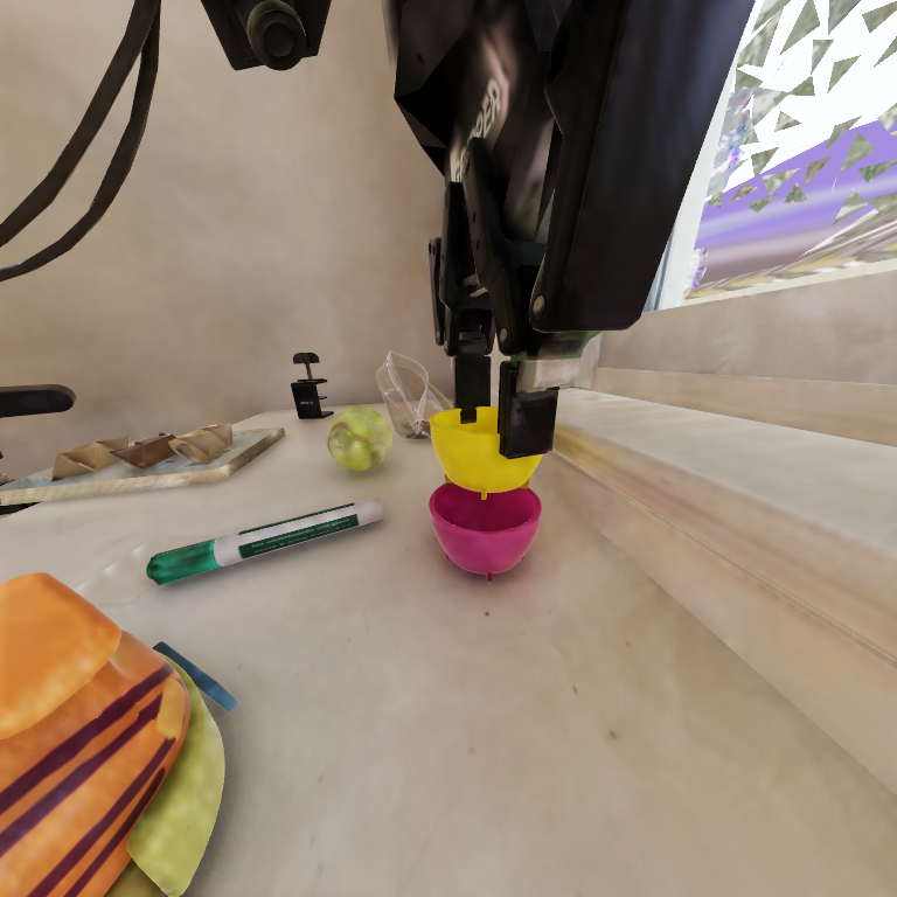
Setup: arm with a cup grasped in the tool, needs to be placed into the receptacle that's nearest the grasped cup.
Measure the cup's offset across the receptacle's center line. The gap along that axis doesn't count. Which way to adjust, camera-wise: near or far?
Near.
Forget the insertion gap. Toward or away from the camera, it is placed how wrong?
Too far away from the camera
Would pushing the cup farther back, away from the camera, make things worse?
Yes
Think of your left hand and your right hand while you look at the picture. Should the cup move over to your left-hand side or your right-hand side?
It should move over to the left-hand side.
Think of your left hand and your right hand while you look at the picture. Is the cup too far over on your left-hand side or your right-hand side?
It's too far over on the right-hand side.
